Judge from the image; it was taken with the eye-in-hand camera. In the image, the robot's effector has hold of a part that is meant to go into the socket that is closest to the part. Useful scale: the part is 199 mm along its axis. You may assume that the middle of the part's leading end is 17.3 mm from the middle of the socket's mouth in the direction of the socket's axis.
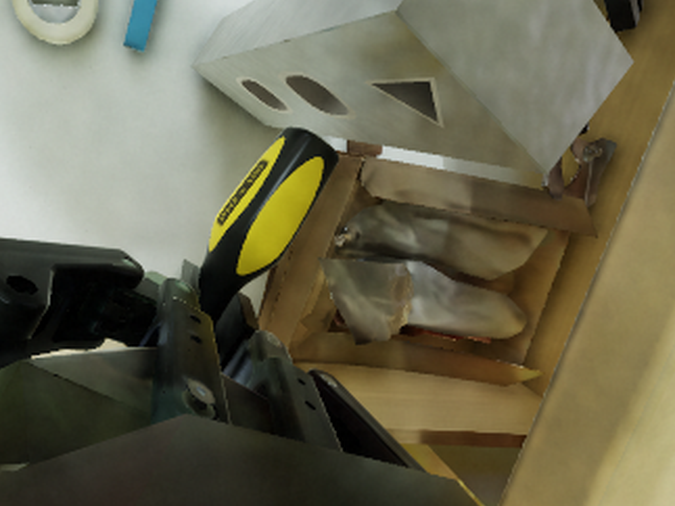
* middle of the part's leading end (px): [315, 137]
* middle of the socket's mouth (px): [315, 95]
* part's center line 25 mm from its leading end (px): [278, 192]
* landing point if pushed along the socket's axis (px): [342, 99]

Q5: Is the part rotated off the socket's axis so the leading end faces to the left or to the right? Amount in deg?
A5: 1 deg left

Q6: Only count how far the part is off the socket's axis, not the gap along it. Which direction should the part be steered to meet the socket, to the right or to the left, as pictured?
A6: It should be steered to the left.

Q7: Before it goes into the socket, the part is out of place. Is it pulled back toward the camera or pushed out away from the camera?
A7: Pulled back
